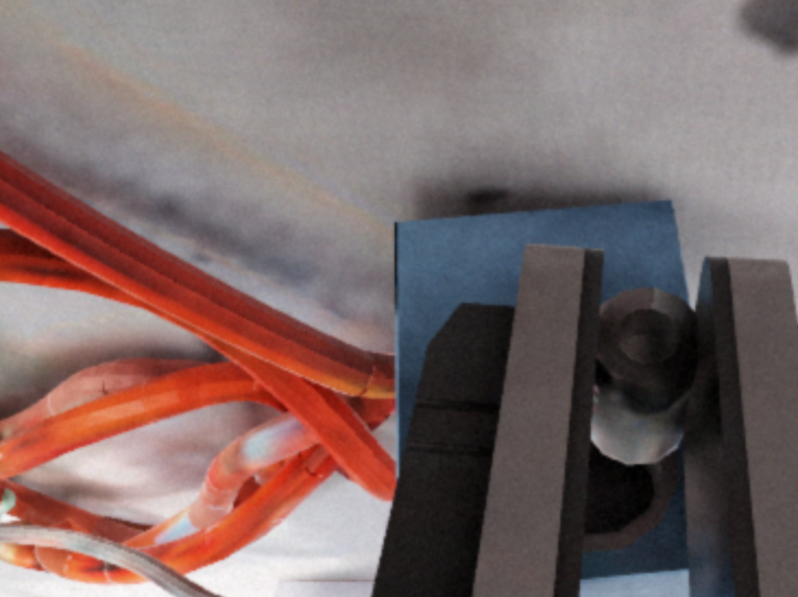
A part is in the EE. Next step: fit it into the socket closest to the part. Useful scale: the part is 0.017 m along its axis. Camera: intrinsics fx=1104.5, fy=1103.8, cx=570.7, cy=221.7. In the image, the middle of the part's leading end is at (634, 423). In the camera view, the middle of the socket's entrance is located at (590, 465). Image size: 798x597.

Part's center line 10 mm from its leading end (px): (641, 375)
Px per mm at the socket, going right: 10.0
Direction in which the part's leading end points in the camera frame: [-0.02, 0.60, 0.80]
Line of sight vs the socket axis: 21°
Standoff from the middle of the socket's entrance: 1.6 mm
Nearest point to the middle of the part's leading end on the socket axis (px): (590, 459)
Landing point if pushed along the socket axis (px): (633, 429)
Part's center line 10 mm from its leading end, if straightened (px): (638, 381)
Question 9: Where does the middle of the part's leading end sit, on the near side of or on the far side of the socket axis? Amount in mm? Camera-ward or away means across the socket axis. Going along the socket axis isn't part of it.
Far side, 4.1 mm
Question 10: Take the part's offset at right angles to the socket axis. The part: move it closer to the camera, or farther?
Closer
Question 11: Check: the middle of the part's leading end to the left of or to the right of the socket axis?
Right
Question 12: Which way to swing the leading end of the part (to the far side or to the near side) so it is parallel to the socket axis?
Far side
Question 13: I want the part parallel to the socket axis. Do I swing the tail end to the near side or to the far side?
Near side
